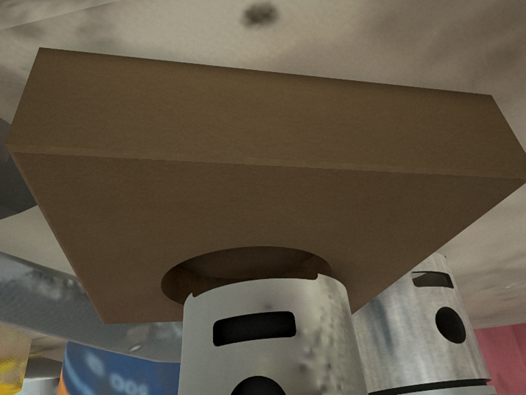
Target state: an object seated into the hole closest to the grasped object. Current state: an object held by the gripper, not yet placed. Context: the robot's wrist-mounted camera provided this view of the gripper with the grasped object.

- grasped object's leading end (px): [266, 302]
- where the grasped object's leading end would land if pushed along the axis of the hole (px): [265, 290]

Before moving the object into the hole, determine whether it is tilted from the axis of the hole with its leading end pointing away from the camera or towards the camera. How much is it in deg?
0°

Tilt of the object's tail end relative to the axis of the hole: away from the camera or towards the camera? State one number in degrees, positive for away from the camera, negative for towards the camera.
0

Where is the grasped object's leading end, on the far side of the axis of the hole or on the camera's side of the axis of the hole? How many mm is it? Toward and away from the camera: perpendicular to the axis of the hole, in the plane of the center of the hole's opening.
far side, 7.3 mm

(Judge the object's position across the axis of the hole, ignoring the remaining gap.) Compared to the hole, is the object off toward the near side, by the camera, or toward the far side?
Toward the far side, 7.3 mm.
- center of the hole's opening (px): [248, 284]
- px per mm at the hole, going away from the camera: 1.0
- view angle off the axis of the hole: 70°

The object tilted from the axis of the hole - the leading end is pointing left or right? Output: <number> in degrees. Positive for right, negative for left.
1

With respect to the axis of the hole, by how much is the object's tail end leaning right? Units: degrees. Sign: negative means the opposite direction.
-1
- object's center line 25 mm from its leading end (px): [271, 381]
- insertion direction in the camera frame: [-0.09, -0.84, 0.54]
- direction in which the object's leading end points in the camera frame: [-0.06, -0.84, 0.54]
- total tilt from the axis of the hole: 1°
